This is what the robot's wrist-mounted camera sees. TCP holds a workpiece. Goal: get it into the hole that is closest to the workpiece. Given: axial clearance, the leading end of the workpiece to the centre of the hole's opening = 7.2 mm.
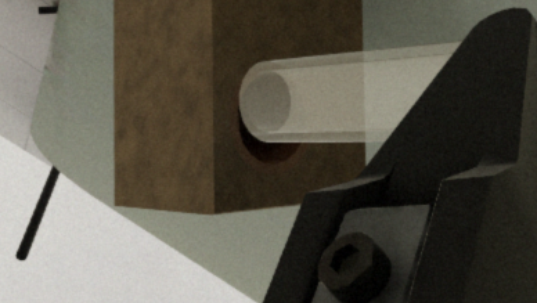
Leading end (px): [269, 101]
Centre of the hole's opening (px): [273, 118]
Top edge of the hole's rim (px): [271, 72]
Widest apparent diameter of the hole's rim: 92 px
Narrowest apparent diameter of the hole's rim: 68 px
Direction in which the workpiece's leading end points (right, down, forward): [-0.75, 0.06, 0.66]
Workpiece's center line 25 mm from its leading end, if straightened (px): [390, 94]
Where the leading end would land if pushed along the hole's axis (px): [240, 103]
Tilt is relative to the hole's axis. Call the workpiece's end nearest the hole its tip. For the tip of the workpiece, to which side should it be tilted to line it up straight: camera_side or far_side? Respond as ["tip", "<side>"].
["tip", "far_side"]
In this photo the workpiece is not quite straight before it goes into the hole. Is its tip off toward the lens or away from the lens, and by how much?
Toward the lens, 3°
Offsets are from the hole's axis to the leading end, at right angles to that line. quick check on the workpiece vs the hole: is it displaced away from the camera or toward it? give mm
toward the camera, 7.1 mm
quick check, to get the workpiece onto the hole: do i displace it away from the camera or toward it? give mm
away from the camera, 7.1 mm
